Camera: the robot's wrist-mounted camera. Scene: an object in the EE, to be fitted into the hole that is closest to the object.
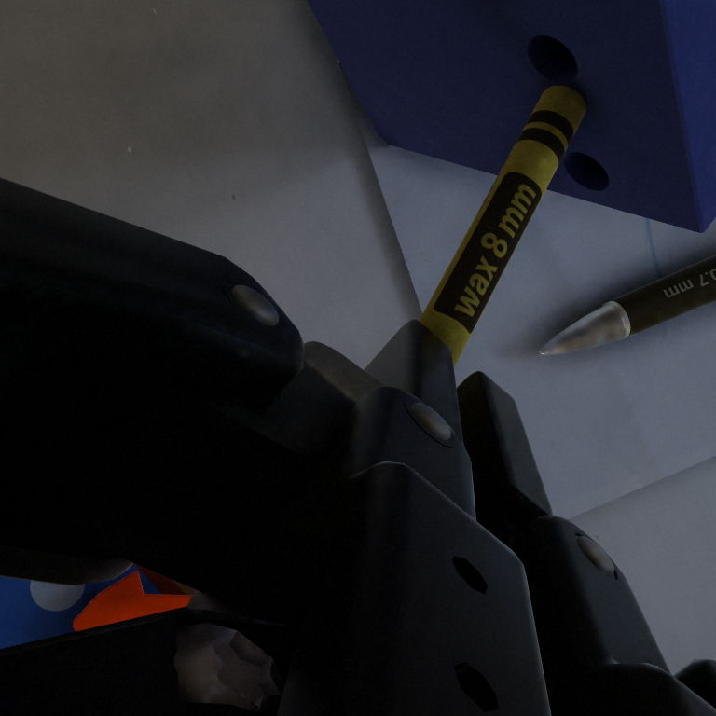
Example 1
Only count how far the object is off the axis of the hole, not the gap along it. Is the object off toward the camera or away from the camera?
away from the camera
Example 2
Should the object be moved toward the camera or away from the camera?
toward the camera
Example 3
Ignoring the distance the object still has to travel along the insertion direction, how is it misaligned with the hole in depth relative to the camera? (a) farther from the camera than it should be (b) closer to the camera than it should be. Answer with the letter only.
a
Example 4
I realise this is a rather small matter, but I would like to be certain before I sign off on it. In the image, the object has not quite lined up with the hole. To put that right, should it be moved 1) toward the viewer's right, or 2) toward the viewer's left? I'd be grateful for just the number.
2
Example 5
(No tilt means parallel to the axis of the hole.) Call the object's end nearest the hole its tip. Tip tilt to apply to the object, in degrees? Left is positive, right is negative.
-9°
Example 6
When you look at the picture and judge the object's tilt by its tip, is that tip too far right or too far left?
The tip is too far left.
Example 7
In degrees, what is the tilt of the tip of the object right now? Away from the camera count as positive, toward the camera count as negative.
+7°
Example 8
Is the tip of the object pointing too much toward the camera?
No
